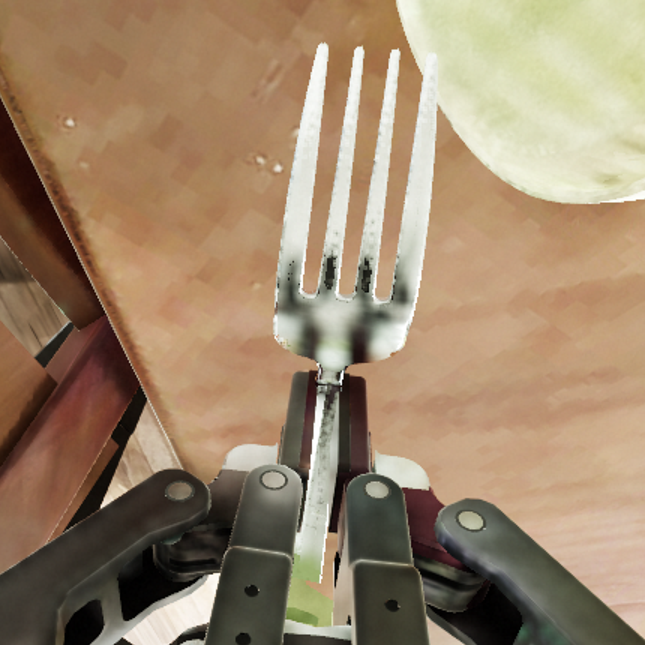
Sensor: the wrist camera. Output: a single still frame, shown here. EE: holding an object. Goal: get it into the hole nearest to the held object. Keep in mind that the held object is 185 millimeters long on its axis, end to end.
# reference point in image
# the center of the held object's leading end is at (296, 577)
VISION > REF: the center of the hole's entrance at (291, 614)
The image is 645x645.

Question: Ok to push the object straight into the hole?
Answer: Not yet. Tilt the object's rear end 15° away from the viewer, pivoting on its leading end. Then push it straight in.
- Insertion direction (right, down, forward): [-0.04, 0.79, 0.62]
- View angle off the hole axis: 37°
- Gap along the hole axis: 22.5 mm
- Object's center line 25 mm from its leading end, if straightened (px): (302, 532)
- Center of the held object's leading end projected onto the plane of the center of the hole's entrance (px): (291, 614)
